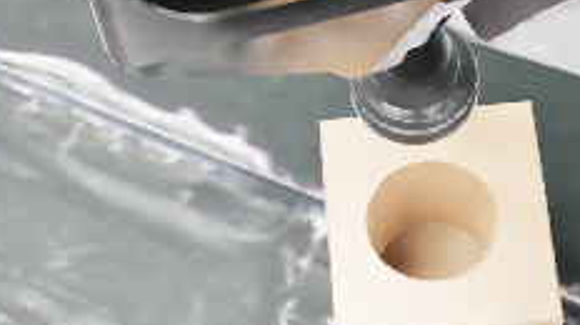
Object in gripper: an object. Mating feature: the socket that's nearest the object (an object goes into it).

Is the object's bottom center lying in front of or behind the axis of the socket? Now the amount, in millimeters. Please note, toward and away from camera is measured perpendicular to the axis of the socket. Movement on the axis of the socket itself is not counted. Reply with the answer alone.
Behind, 8 mm
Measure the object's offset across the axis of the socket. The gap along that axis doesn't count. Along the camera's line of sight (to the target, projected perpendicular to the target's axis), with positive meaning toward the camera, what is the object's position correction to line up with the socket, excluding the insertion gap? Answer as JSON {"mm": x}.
{"mm": 8}
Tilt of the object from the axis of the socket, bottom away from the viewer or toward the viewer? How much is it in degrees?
Away, 3°
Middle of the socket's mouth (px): (431, 219)
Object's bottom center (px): (414, 89)
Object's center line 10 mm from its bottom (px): (413, 52)
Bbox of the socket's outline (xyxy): [365, 160, 498, 281]
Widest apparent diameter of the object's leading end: 127 px
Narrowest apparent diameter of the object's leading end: 113 px
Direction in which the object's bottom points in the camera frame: [-0.01, 0.25, 0.97]
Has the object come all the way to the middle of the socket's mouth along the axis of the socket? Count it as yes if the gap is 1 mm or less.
No
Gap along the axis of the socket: 29 mm
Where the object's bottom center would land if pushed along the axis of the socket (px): (419, 181)
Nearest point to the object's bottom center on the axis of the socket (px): (429, 133)
